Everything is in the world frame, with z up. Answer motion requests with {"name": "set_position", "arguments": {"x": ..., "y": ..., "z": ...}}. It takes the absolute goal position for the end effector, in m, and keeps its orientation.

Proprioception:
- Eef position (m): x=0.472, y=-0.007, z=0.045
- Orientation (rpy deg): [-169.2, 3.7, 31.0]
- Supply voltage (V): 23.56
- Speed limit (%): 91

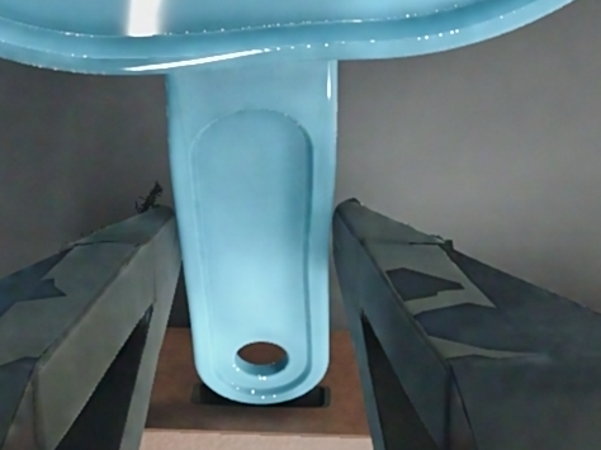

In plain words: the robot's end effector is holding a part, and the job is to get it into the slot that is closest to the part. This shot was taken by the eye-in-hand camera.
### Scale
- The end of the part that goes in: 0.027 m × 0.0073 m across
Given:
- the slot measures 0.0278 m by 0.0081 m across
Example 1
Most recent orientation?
[-169.2, 3.7, 31.0]
